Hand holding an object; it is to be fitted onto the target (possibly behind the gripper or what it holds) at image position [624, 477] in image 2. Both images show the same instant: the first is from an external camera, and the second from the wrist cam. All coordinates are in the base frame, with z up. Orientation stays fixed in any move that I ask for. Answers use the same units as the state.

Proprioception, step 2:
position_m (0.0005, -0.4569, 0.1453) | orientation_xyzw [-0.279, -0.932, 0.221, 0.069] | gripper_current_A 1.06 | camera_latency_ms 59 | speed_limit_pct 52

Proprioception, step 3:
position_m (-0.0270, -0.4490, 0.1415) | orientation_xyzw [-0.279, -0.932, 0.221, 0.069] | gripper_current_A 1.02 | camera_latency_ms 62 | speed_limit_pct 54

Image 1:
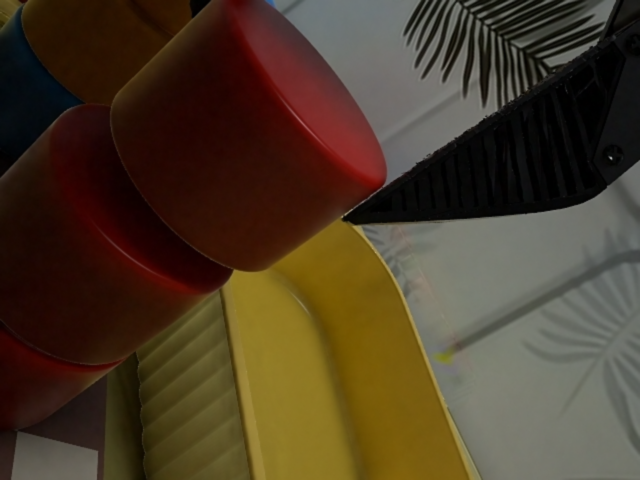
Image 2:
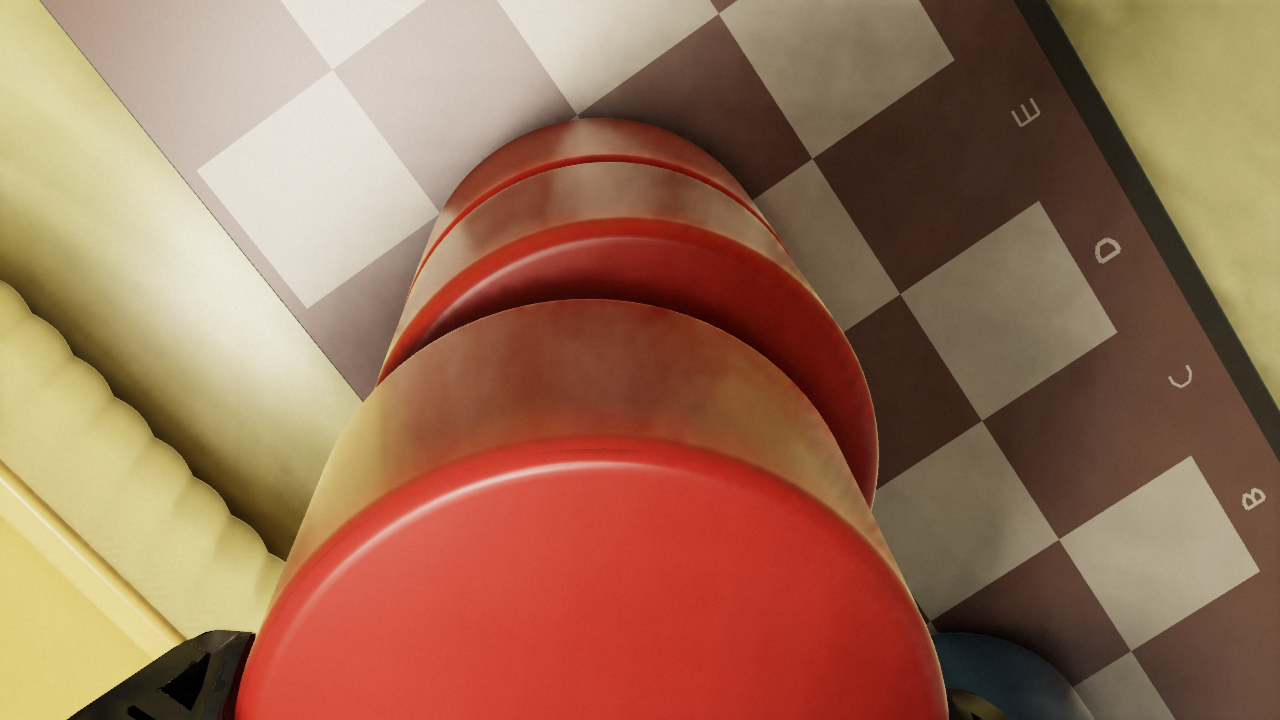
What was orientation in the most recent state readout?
[-0.279, -0.932, 0.221, 0.069]
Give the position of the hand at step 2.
(0.0005, -0.4569, 0.1453)
